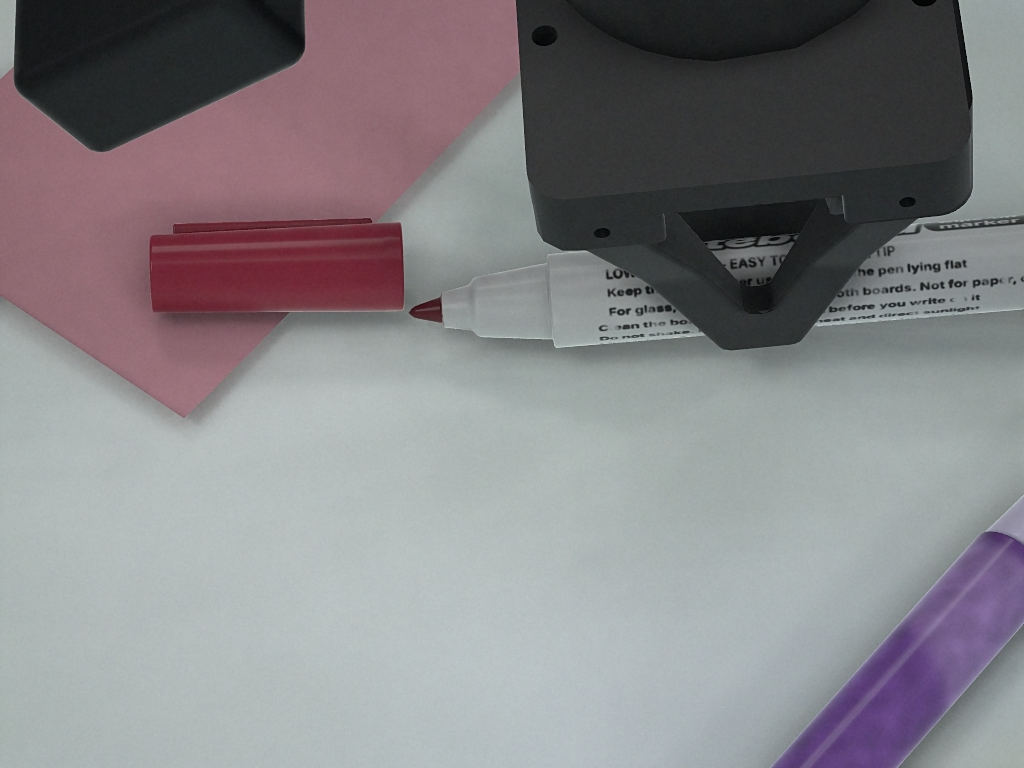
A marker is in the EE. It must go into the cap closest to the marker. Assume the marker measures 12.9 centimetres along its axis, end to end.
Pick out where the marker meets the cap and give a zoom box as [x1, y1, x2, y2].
[320, 170, 580, 430]
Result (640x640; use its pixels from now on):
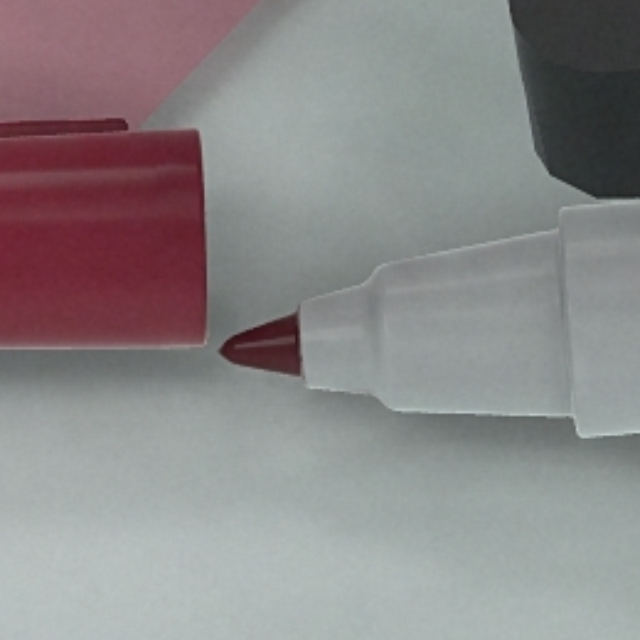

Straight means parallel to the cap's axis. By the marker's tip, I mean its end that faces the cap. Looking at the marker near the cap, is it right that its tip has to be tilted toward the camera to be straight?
Yes

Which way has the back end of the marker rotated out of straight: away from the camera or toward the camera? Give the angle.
Toward the camera, 5°

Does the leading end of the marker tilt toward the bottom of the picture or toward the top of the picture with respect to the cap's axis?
down

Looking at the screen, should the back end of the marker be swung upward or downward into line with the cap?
downward

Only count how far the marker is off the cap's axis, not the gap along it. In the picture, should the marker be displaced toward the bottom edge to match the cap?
No

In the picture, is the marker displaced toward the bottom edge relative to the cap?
Yes

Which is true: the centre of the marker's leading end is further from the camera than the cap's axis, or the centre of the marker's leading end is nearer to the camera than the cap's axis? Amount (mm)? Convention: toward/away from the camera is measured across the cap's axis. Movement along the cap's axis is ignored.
Can't tell exactly from this view: somewhere between 16.0 mm nearer and 14.0 mm further. I'd look again from closer, or from another side.
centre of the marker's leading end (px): [216, 351]
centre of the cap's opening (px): [202, 237]
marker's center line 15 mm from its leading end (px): [427, 334]
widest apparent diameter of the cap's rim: 191 px
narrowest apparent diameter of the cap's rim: 5 px
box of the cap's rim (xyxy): [199, 141, 206, 332]
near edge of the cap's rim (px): [205, 236]
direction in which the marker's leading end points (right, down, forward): [-1.00, 0.08, 0.04]
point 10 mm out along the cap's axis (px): [342, 233]

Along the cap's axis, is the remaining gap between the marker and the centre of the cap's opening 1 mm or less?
yes
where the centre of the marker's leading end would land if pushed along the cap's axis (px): [207, 352]
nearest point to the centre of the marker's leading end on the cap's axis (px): [211, 237]
